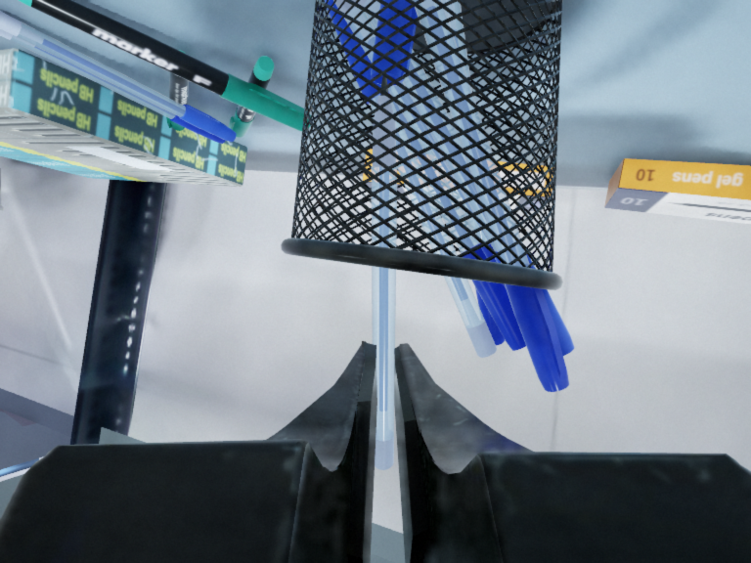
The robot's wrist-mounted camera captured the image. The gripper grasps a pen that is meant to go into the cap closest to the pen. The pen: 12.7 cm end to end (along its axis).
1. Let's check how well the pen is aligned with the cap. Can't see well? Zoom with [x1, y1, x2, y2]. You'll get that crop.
[330, 20, 460, 150]
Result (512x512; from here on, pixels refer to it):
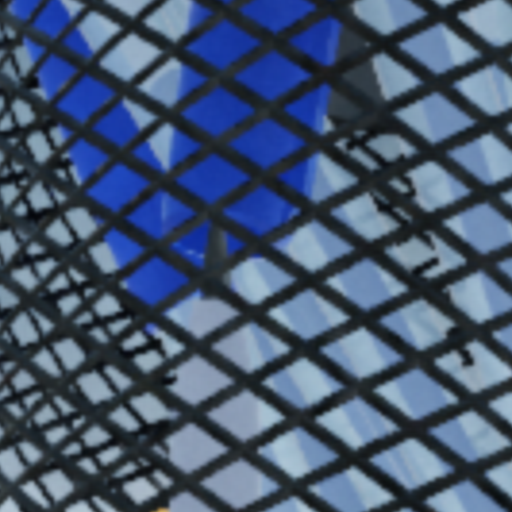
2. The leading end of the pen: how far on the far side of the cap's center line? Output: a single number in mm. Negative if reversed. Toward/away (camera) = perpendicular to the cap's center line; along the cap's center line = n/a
-9.4
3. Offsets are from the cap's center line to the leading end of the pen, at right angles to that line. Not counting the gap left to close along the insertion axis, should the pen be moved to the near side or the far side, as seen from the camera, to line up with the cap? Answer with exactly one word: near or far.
far
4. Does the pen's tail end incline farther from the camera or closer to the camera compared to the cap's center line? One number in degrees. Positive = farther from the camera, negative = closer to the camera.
14
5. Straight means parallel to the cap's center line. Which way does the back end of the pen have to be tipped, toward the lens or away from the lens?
Toward the lens
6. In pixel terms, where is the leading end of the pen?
(216, 208)
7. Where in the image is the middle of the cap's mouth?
(222, 239)
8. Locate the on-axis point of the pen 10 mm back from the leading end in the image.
(216, 361)
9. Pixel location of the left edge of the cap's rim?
(171, 231)
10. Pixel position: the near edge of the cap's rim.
(225, 218)
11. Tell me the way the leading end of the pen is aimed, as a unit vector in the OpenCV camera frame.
[0.00, -0.96, -0.29]
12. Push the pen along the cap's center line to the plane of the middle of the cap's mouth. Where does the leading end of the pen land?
(220, 184)
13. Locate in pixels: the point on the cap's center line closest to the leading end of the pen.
(219, 262)
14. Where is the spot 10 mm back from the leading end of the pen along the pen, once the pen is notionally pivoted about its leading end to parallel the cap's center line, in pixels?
(197, 353)
